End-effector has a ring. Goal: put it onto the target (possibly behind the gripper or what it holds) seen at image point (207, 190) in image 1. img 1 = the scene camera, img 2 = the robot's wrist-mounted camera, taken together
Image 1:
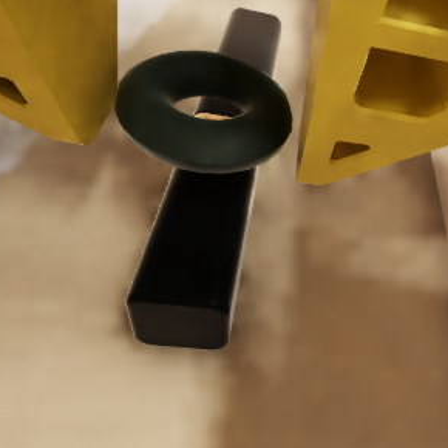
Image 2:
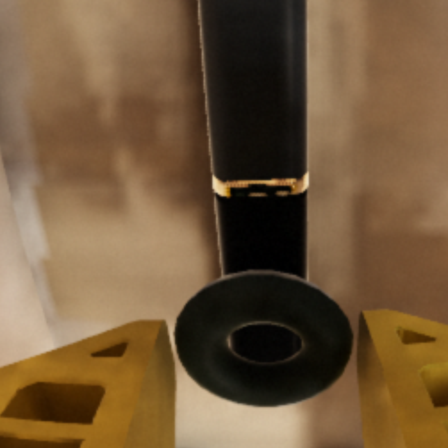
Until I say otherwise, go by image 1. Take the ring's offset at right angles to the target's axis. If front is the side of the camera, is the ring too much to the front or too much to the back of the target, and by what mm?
Too much to the back, 3.3 mm.
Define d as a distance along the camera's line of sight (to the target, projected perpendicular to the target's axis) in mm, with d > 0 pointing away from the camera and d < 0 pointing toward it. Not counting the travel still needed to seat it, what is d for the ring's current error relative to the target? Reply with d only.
3.3
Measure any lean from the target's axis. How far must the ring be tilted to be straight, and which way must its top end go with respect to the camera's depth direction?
1.8 degrees, top end toward the camera
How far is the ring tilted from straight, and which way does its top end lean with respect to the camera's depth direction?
1.8 degrees, top end away from the camera
